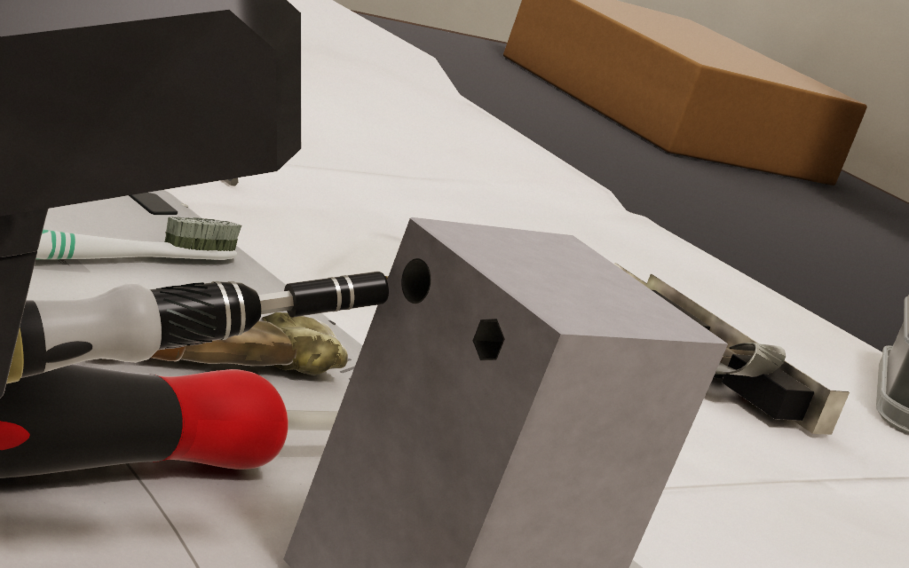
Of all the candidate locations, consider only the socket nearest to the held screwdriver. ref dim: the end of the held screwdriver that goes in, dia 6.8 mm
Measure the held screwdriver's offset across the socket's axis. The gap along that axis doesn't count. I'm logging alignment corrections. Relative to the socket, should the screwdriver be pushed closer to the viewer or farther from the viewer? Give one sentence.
It should be pushed closer to the viewer.

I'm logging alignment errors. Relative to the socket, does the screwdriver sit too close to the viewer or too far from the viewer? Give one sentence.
It sits too far from the viewer.

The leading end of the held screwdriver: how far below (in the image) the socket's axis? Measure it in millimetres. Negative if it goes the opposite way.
1.8

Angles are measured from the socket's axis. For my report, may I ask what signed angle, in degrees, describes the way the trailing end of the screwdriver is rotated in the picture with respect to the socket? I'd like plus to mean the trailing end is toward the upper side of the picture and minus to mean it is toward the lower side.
-12°

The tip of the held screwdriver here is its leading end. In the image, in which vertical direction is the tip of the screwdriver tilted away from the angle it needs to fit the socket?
Up

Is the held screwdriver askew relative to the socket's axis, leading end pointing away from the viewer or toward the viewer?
toward

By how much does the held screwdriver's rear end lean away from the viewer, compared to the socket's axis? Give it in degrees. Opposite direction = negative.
16
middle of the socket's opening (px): [416, 281]
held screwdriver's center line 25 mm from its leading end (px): [263, 304]
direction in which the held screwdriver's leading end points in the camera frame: [0.89, -0.13, 0.43]
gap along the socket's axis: 7.7 mm
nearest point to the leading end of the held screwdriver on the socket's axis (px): [386, 278]
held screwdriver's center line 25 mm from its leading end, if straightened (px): [279, 279]
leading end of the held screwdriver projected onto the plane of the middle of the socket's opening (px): [412, 289]
